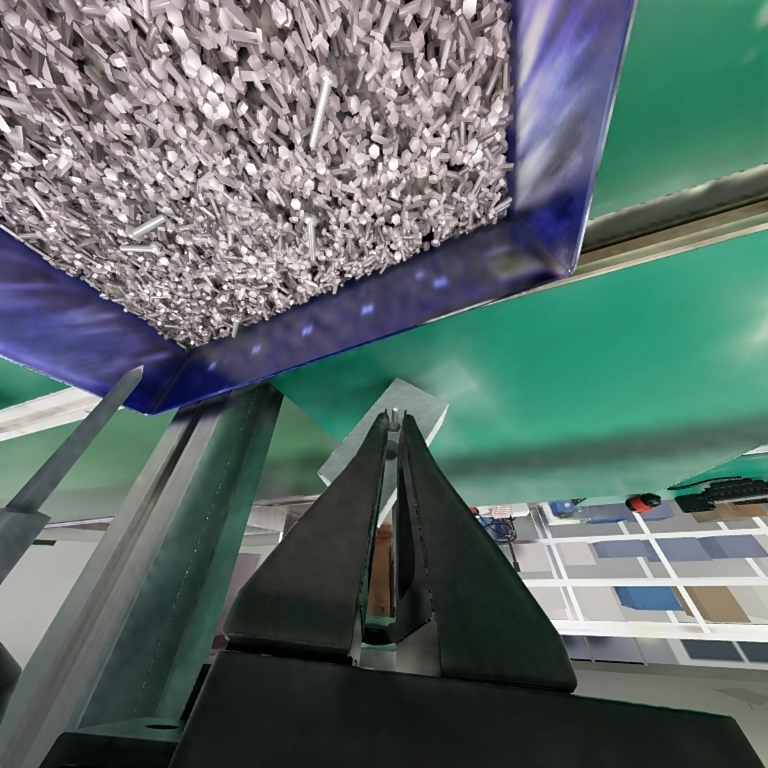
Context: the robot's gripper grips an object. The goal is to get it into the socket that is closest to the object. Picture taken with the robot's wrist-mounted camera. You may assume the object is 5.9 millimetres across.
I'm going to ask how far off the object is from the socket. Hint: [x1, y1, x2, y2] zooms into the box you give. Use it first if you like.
[340, 380, 440, 480]
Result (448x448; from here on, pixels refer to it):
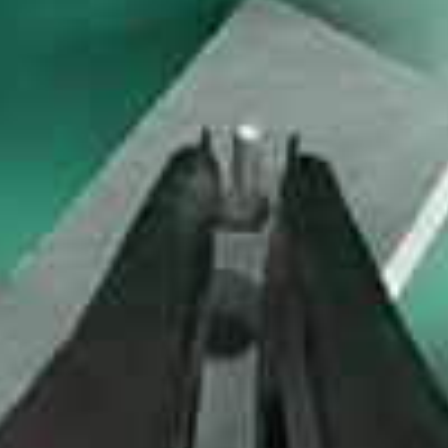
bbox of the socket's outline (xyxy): [178, 275, 261, 355]
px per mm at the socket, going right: 8.2
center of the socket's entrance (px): (220, 314)
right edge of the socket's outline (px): (262, 315)
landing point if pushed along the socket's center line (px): (240, 301)
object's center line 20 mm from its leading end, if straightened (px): (244, 117)
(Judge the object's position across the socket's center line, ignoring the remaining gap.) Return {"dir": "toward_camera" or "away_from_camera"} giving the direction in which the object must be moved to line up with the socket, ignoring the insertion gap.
{"dir": "toward_camera"}
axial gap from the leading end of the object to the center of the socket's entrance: 22 mm
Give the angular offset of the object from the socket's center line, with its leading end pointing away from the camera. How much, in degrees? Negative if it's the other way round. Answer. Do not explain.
+0.5
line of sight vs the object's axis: 26.5°
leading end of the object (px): (242, 218)
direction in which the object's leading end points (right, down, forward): [0.01, 0.60, 0.80]
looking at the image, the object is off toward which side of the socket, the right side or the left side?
the right side
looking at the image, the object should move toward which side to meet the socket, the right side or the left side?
the left side
